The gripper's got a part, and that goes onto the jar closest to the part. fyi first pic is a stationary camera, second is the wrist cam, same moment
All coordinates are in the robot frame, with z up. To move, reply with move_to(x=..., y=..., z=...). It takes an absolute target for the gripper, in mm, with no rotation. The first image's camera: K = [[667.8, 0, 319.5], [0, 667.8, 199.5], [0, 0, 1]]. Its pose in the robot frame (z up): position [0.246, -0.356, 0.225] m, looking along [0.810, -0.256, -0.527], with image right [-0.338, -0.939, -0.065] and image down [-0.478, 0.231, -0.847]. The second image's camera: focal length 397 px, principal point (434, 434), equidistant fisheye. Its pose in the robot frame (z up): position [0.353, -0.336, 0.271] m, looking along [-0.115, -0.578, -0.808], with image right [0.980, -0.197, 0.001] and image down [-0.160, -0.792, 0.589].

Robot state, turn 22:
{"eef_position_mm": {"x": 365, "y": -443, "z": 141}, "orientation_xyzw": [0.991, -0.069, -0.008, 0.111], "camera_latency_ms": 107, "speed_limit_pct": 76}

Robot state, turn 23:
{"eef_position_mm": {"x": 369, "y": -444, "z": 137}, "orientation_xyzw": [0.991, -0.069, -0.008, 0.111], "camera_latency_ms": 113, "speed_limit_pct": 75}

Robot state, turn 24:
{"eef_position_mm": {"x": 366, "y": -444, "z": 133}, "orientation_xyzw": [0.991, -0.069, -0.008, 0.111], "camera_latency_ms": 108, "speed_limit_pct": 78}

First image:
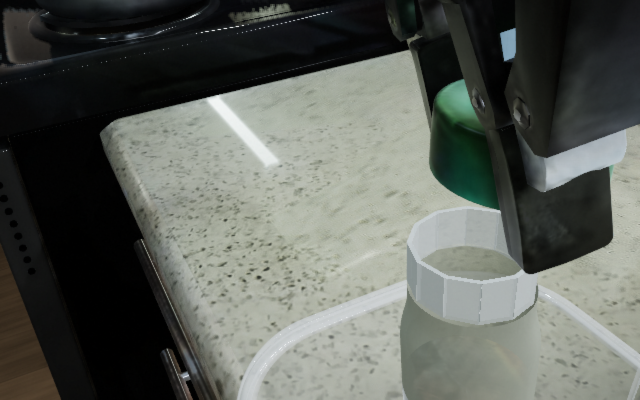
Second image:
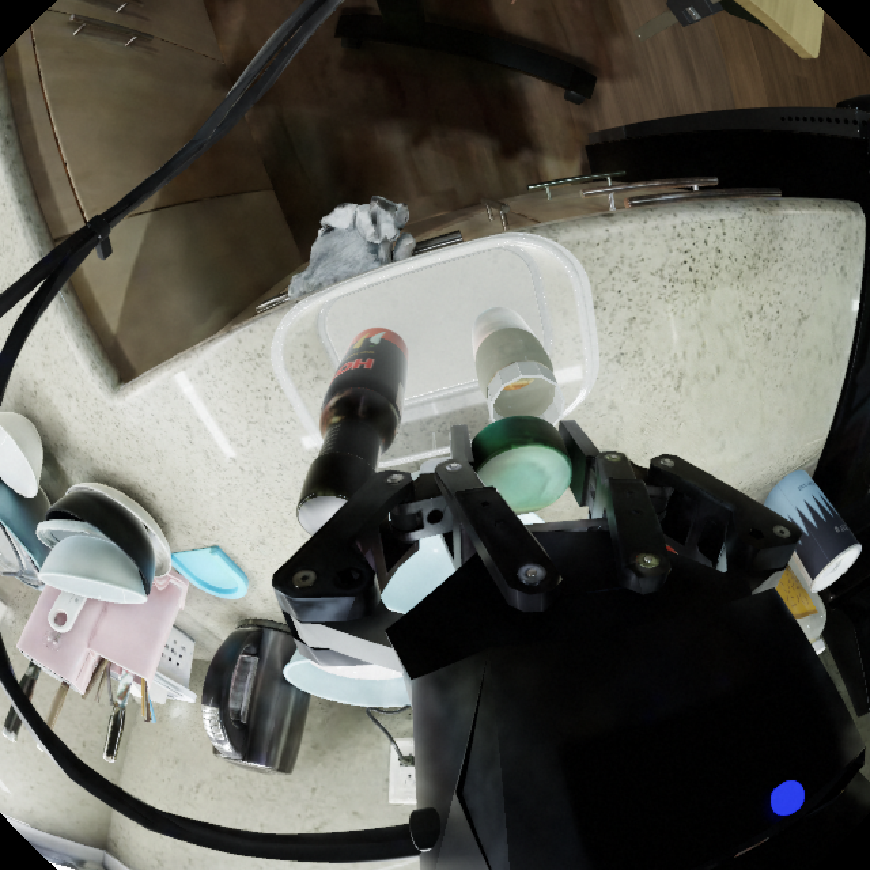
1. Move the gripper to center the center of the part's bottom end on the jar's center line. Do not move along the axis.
move_to(x=377, y=-441, z=133)
